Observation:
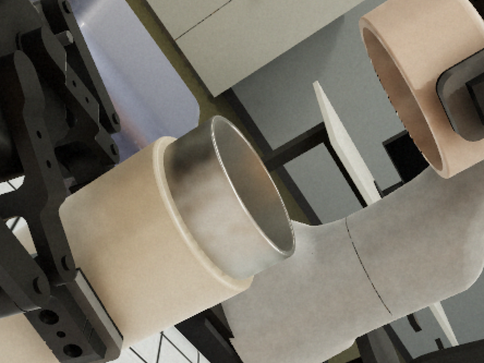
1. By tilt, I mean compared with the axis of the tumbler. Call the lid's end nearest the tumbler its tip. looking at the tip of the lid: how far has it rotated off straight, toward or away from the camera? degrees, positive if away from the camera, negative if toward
-5°
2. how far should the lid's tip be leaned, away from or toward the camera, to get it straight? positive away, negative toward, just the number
+5°
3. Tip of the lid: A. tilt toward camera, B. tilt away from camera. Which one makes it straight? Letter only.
B
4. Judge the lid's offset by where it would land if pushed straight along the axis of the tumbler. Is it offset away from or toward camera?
Away
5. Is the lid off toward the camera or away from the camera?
away from the camera
